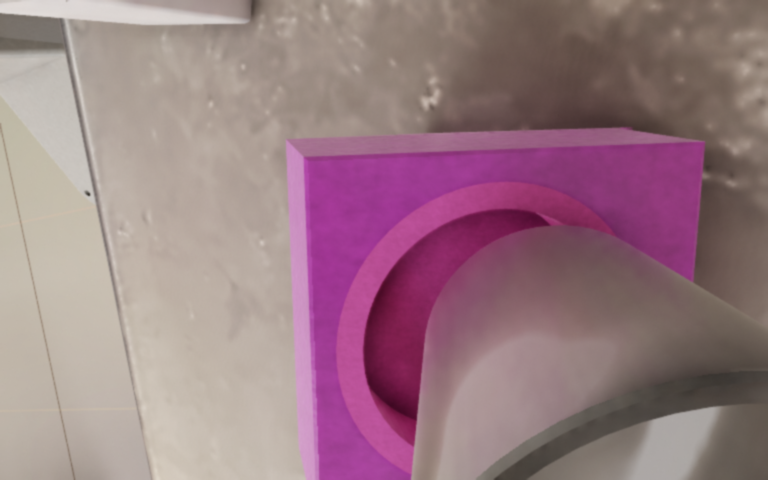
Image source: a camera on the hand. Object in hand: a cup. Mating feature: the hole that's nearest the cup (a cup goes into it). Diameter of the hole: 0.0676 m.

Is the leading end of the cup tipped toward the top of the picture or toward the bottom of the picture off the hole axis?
up
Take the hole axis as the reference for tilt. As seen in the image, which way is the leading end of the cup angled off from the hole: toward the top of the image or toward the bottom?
top
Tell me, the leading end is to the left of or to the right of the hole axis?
right
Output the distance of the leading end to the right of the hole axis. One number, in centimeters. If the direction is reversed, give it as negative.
1.0
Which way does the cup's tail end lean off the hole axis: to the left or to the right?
left
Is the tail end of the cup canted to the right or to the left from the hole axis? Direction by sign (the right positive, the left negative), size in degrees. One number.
-12
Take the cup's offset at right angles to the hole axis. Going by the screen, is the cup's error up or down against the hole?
The error is up on the screen.
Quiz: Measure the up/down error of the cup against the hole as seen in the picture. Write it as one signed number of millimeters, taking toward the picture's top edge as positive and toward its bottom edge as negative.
+3 mm
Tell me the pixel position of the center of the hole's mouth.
(495, 341)
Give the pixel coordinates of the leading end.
(547, 339)
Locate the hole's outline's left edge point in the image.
(363, 352)
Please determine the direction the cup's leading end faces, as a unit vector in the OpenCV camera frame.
[0.00, -0.29, 0.96]
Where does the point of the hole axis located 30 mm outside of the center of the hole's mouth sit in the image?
(546, 390)
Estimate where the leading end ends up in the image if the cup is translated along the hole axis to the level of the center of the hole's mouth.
(532, 326)
